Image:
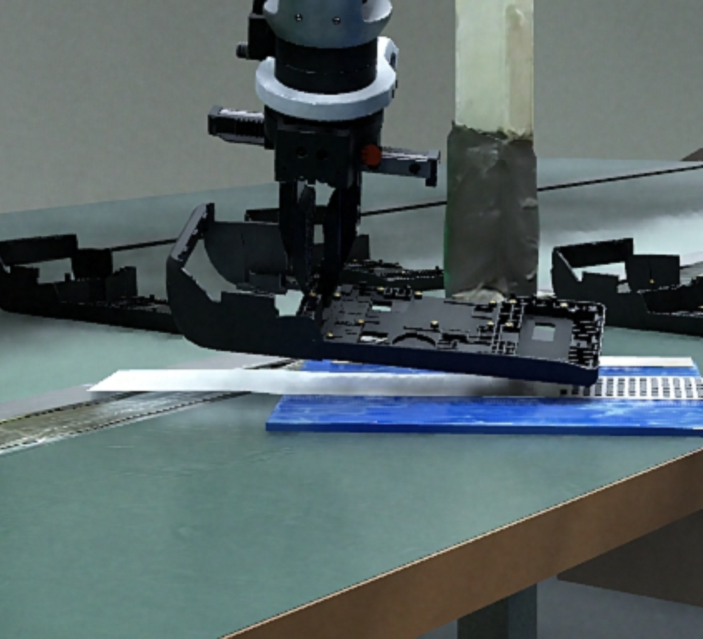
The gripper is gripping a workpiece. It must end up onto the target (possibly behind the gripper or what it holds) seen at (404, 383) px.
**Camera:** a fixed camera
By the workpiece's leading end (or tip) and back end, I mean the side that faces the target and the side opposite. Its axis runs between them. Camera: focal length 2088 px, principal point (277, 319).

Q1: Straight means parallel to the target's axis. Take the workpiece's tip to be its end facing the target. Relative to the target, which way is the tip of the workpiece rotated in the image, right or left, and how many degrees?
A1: Left, 3 degrees
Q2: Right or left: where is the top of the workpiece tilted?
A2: right
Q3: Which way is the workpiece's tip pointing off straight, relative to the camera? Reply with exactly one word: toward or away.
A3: away
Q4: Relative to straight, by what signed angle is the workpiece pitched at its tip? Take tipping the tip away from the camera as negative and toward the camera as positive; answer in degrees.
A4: -18°
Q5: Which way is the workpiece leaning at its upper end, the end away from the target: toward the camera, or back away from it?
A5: Toward the camera
